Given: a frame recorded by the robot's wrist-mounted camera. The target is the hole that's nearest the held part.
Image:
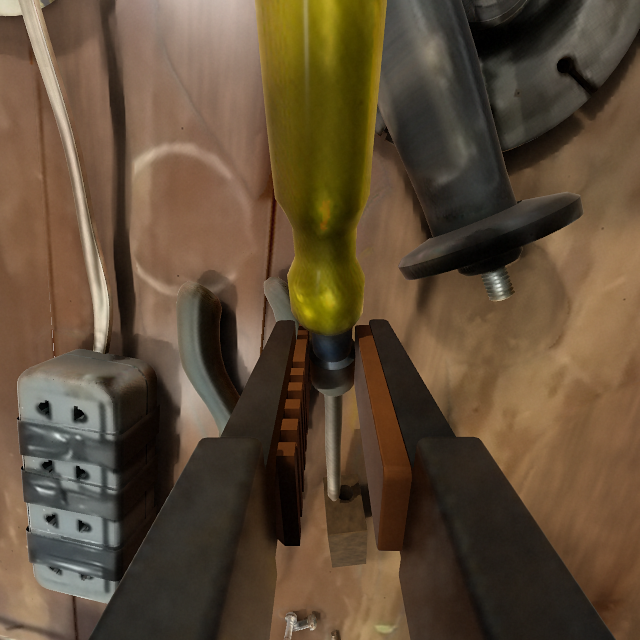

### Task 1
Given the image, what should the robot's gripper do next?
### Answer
Tilt the held part's rear end 3 degrees to the left and 3 degrees further from the camera, pivoting on its leading end. Shift the held part 4.4 mm to the right and 5.2 mm further from the camera. Then slide it straight in.
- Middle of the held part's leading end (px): (333, 498)
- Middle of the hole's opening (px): (344, 492)
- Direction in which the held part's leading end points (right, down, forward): [0.02, 0.76, 0.65]
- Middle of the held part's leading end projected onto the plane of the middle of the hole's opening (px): (334, 506)
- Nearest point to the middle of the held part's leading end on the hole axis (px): (344, 484)
